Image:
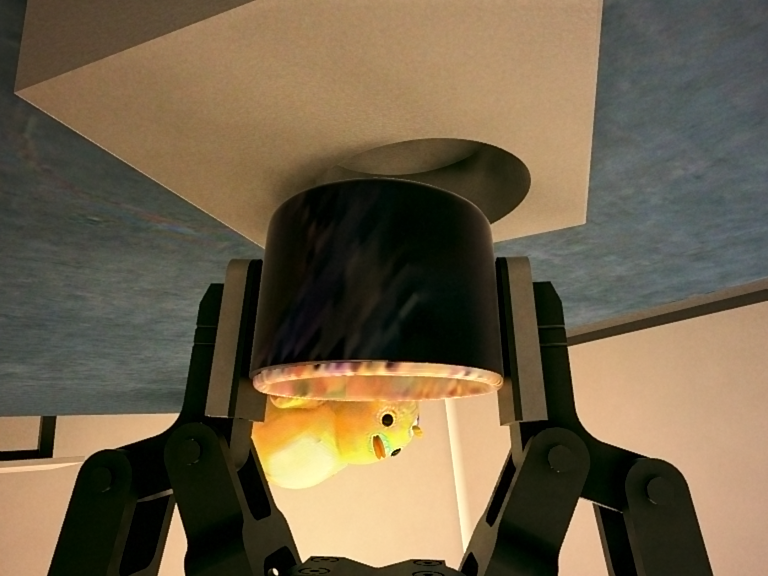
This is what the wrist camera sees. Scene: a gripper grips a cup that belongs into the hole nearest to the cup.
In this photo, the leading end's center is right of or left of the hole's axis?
Left
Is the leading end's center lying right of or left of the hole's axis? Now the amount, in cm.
1.1 cm left
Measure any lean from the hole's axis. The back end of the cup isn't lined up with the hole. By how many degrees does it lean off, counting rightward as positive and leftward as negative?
-6°
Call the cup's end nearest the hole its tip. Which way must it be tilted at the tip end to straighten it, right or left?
left
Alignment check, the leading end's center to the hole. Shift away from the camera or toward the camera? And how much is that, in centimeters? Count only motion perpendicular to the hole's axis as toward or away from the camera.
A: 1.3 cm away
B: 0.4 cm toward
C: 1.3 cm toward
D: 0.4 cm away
D
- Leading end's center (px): (378, 225)
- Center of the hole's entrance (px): (417, 202)
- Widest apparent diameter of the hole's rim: 225 px
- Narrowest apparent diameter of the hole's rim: 104 px
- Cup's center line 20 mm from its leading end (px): (376, 299)
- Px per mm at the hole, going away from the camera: 1.7
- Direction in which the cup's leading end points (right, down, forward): [0.02, -0.95, 0.30]
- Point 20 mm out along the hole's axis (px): (426, 272)
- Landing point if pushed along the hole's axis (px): (376, 201)
